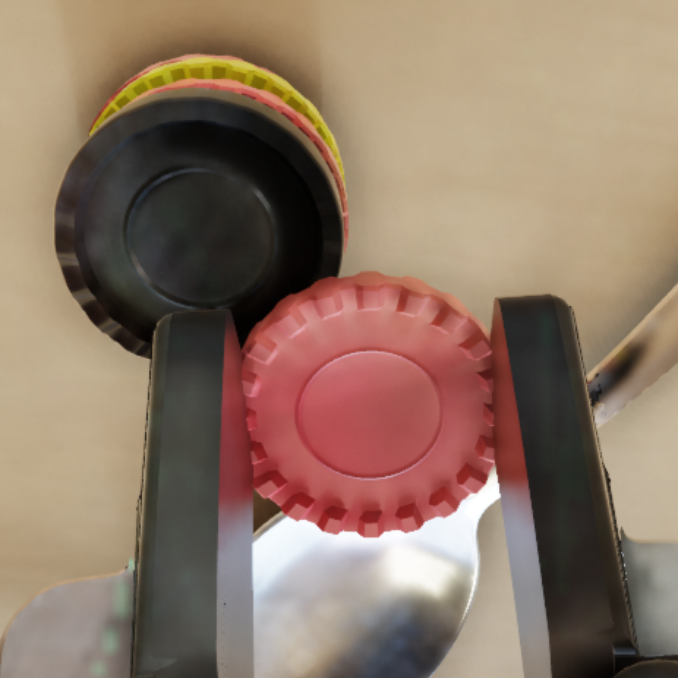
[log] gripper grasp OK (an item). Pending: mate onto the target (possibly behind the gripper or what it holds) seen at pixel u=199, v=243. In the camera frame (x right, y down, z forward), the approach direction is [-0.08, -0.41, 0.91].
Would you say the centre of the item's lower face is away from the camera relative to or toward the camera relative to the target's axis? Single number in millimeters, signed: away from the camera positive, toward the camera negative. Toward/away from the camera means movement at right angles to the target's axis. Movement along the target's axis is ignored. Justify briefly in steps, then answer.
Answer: Leading end at [369, 399], target at [199, 243]
Gap along the axis ≈ 3.2 mm
Pushed straight on, it lands at [368, 386]
Its miss has a component of 132.0 px away from the camera
Scale that way ≈ 8.07 px/mm
Offset = 132.0 / 8.07 = 16.4 mm
Final answer: 16.4
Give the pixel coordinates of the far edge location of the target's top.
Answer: [196, 375]
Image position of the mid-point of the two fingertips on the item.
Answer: [365, 344]
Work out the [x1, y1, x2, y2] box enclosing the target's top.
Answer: [50, 96, 345, 374]
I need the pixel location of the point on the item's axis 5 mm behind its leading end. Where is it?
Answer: [370, 420]
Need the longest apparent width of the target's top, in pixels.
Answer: 298 px
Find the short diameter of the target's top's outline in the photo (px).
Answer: 274 px
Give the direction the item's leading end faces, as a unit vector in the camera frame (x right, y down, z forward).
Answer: [-0.05, -0.41, 0.91]
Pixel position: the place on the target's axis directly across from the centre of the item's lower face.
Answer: [196, 253]
